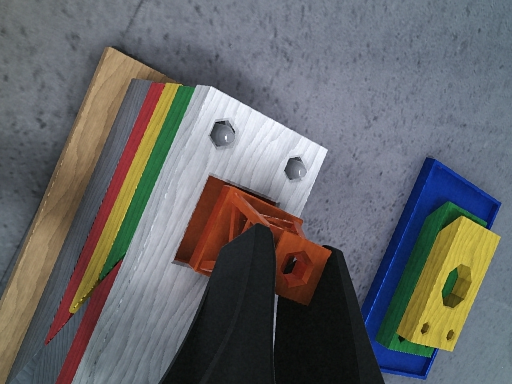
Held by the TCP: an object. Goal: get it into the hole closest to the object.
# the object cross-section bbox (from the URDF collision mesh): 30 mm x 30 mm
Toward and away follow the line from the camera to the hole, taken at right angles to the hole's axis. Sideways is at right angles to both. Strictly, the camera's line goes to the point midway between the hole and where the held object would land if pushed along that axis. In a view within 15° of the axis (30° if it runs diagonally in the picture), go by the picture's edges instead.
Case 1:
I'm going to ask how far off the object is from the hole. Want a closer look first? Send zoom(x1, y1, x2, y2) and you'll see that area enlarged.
zoom(80, 100, 340, 360)
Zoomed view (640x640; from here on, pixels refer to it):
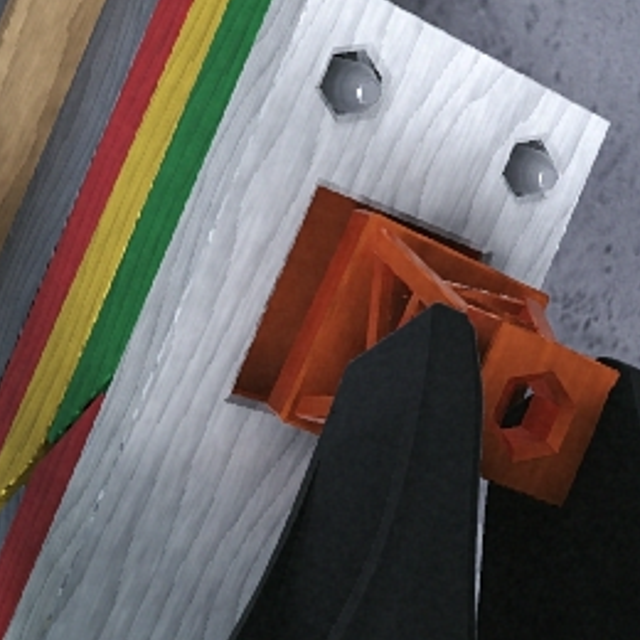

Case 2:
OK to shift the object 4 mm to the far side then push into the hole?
Not yet. That move goes the wrong way. Swing the object's tail end 13° to the far side, pivoting on its leading end. Turn it 3° counterclockwise, as seen from its tail end. Move the object 4 mm to the near side. Then guide it straight in.
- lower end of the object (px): [400, 344]
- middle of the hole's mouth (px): [367, 321]
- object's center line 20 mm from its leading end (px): [457, 375]
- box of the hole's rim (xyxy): [228, 181, 491, 447]
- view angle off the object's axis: 24°
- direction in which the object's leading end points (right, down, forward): [-0.39, -0.10, 0.92]
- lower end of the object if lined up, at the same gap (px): [381, 330]
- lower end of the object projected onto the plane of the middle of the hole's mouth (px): [386, 336]
